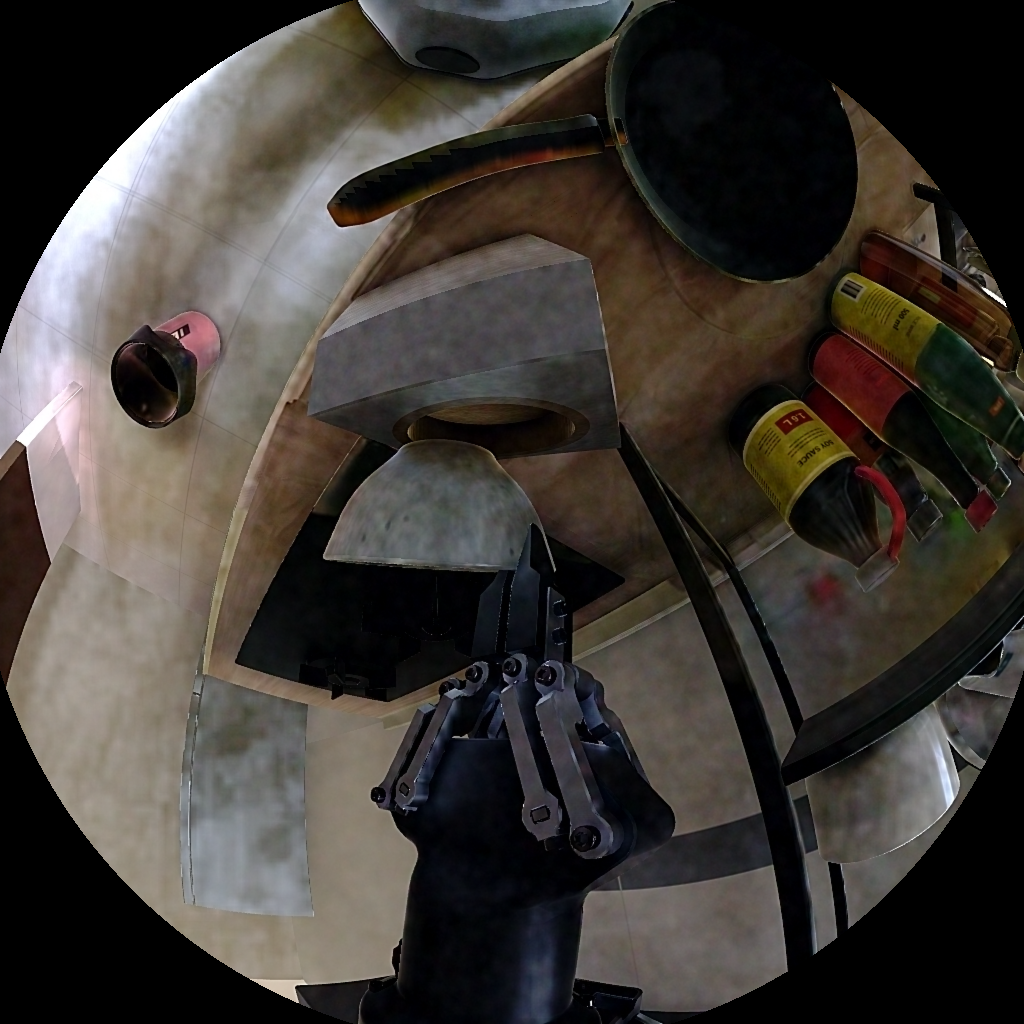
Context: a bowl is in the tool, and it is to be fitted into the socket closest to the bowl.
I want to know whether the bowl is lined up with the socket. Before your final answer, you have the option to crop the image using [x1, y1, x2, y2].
[220, 250, 630, 660]
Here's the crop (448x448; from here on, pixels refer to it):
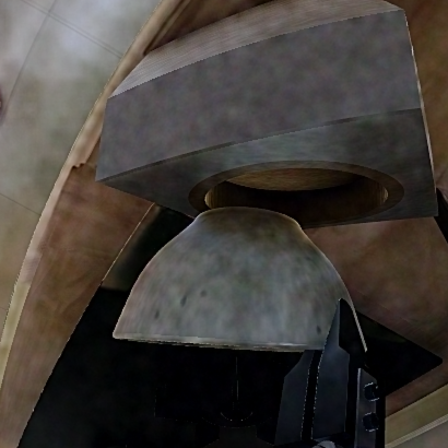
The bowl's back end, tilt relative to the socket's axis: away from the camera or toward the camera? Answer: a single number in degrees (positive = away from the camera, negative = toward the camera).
-5
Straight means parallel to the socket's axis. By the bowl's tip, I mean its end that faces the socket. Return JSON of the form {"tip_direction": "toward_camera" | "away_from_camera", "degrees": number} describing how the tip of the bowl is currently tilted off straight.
{"tip_direction": "away_from_camera", "degrees": 5}
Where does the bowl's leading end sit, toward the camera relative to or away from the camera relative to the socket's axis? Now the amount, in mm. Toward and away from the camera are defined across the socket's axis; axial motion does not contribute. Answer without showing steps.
Toward, 2 mm
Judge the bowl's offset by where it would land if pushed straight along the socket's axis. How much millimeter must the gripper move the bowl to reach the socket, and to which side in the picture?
23 mm to the right
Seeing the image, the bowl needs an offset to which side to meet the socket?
The right
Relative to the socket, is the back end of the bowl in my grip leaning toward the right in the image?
No
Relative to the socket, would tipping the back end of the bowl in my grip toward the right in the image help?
Yes
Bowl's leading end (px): [247, 225]
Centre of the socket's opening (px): [296, 201]
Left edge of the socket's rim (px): [206, 203]
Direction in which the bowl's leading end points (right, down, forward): [0.03, -0.98, 0.17]
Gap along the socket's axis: 12 mm
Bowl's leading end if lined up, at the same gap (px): [297, 225]
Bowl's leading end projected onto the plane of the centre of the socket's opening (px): [247, 201]
